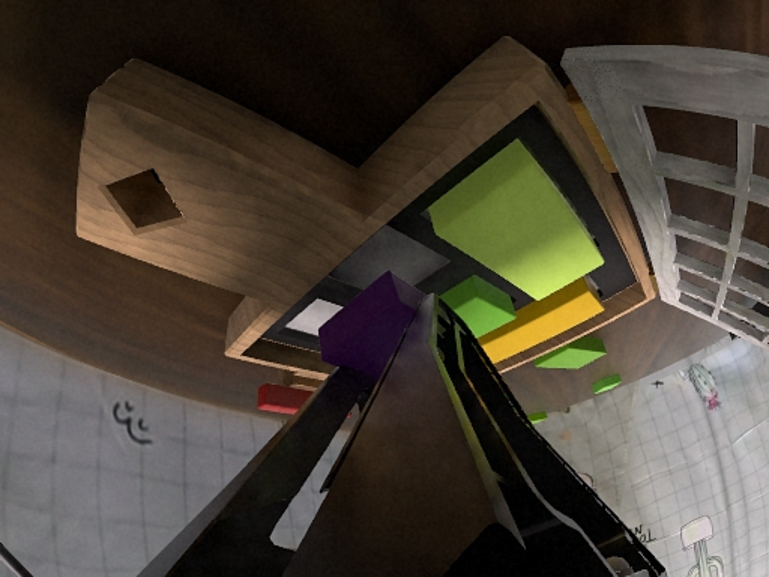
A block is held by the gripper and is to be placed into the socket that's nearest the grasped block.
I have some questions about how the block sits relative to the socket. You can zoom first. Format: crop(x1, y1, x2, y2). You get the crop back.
crop(270, 160, 530, 420)
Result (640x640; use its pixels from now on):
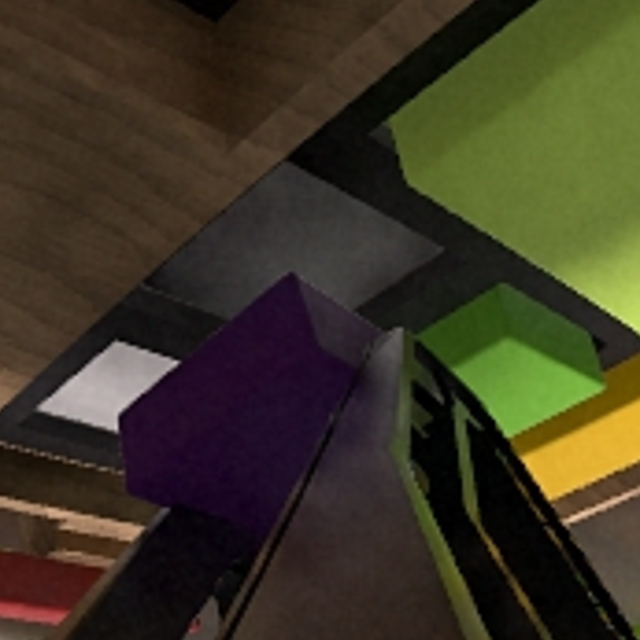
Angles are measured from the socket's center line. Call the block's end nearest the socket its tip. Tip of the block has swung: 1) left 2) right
1
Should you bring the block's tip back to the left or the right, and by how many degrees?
The right, 7°
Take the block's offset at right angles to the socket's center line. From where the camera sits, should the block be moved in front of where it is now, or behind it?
in front
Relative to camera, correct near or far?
Near
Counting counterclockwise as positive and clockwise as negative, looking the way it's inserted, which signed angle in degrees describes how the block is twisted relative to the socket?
-7°
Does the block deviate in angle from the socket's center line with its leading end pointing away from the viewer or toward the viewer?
away
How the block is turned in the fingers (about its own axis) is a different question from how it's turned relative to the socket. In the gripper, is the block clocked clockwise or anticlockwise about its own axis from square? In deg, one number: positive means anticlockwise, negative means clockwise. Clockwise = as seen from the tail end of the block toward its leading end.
0
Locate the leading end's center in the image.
[282, 390]
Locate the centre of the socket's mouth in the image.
[294, 282]
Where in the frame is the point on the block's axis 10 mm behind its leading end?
[302, 461]
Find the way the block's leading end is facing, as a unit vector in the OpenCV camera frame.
[-0.21, -0.71, 0.68]
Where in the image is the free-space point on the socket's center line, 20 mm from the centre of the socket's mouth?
[315, 435]
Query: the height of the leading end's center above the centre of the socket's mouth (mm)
12 mm
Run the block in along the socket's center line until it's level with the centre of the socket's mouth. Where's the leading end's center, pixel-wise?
[272, 303]
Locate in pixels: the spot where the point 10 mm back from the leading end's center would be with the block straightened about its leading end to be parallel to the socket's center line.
[292, 470]
